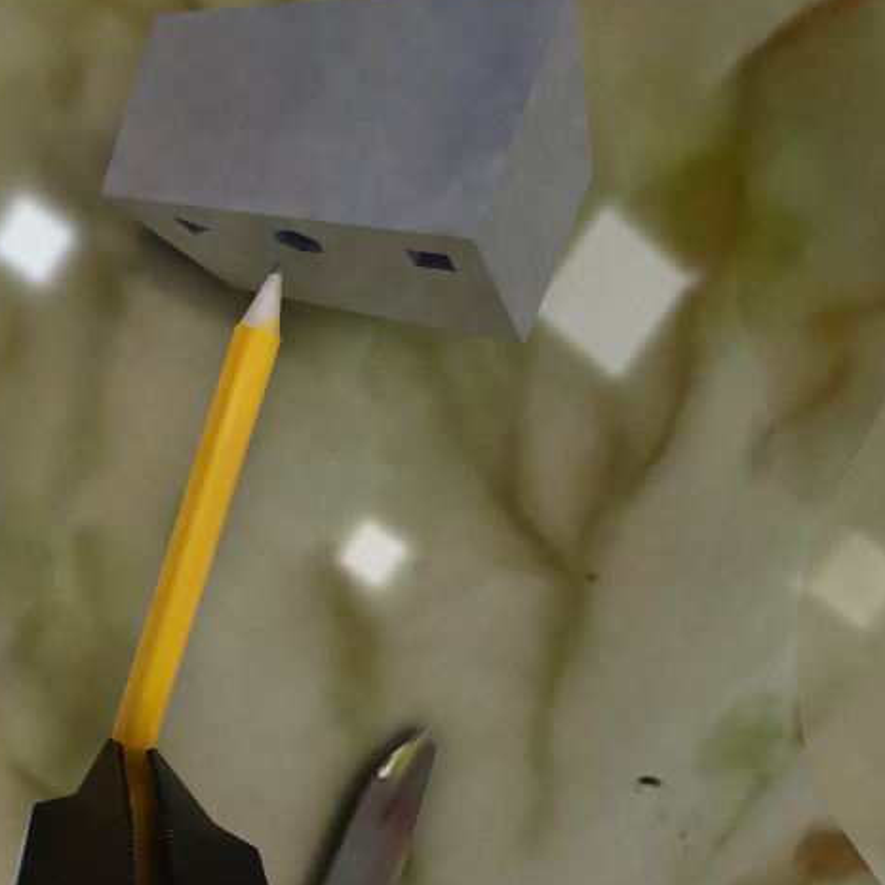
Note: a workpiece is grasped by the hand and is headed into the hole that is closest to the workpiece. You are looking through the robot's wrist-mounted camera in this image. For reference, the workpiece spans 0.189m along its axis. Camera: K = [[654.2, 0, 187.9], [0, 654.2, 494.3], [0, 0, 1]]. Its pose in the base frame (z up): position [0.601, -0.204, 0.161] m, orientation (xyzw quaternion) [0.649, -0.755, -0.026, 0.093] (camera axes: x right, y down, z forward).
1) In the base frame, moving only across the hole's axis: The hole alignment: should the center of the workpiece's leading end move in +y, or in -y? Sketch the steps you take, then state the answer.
Move right ≈ 1.6 mm, along [-0.45, -0.87, 0.18]
Move away from the camera ≈ 0.7 mm, along [-0.08, -0.16, -0.98]
y: 1.6 × -0.87 + 0.7 × -0.16 = -1.5 mm
So: -y
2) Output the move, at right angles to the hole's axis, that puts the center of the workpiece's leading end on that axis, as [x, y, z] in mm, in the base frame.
[-0.8, -1.5, -0.4]
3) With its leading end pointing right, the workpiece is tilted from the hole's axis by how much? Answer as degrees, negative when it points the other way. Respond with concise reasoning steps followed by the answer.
Leading end at (279, 263)
50 mm back along its center line: (191, 552)
If it were straight, that would be at (179, 549)
The difference has a component of 11.7 px right
At about 5.82 px/mm, that's 11.7 / 5.82 = 2.0 mm
Its tail end leans asin(2.0 / 50) = 2° that way, so its leading end points left
So: -2
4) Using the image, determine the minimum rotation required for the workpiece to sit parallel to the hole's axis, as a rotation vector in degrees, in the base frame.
[0, 1, -3]
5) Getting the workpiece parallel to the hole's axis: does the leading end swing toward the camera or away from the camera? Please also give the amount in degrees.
Away, 1 deg
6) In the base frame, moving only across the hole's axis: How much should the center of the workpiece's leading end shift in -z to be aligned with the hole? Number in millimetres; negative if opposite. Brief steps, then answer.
Move right ≈ 1.6 mm, along [-0.45, -0.87, 0.18]
Move away from the camera ≈ 0.7 mm, along [-0.08, -0.16, -0.98]
z: 1.6 × 0.18 + 0.7 × -0.98 = -0.4 mm
So: 0.4
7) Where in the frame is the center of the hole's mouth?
(297, 241)
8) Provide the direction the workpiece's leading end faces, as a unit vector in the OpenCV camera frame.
[0.29, -0.95, -0.14]
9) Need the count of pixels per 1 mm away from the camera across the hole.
1.9
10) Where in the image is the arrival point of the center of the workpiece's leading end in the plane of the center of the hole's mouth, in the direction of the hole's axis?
(288, 237)
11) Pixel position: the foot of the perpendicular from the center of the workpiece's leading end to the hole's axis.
(288, 267)
